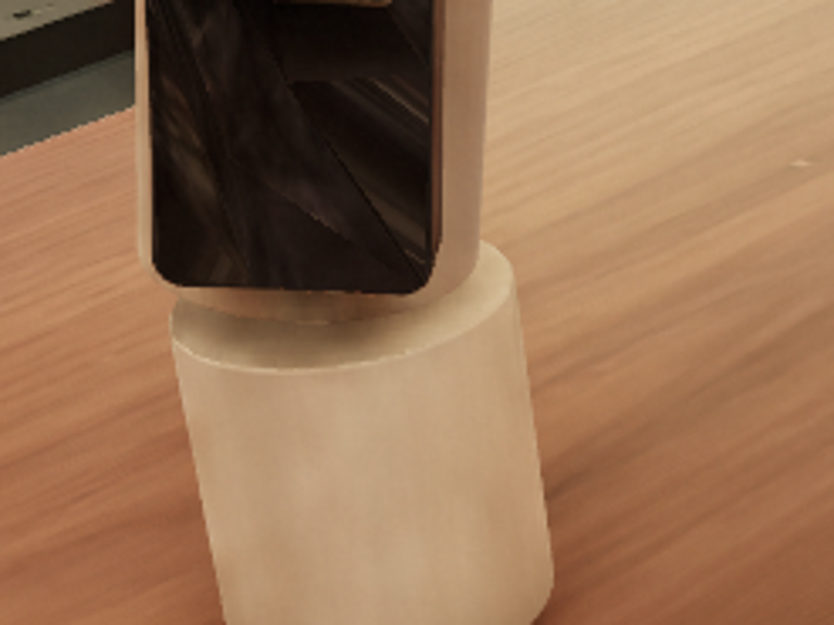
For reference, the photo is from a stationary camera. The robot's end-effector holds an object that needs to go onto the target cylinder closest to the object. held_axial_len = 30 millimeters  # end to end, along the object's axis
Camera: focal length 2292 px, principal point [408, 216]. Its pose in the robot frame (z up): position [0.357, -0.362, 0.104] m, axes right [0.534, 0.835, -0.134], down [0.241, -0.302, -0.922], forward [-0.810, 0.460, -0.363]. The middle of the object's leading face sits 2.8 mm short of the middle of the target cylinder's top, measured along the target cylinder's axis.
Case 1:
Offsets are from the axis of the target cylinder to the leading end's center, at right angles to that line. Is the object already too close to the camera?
No

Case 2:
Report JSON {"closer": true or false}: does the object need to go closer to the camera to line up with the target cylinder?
{"closer": true}

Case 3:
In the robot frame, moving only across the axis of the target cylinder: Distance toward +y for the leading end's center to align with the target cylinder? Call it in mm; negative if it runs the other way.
0.3

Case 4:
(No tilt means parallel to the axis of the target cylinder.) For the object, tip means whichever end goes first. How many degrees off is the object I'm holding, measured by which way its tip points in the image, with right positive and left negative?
-9°

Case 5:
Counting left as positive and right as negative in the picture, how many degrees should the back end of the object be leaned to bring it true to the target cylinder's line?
9°

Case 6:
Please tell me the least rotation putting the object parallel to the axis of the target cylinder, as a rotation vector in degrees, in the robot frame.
[7, -6, 0]

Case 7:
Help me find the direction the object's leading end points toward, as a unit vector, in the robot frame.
[-0.11, -0.12, -0.99]

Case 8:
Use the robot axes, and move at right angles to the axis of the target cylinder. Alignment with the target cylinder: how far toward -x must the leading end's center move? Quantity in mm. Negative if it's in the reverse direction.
-3.8

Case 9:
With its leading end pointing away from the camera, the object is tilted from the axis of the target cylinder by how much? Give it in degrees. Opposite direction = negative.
2

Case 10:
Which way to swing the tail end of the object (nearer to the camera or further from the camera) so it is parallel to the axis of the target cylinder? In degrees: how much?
2° further

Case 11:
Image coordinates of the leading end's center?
[308, 249]

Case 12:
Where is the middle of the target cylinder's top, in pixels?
[340, 291]

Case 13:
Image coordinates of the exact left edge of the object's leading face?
[136, 252]

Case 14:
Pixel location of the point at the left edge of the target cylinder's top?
[165, 319]

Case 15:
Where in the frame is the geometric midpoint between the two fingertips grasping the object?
[328, 197]

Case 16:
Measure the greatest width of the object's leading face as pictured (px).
340

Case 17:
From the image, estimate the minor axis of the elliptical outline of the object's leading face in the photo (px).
140

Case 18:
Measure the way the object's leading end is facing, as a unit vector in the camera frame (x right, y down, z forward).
[-0.03, 0.92, 0.39]

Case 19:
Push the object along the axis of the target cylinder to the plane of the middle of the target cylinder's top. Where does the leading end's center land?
[313, 280]

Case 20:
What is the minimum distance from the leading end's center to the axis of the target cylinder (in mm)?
3.8
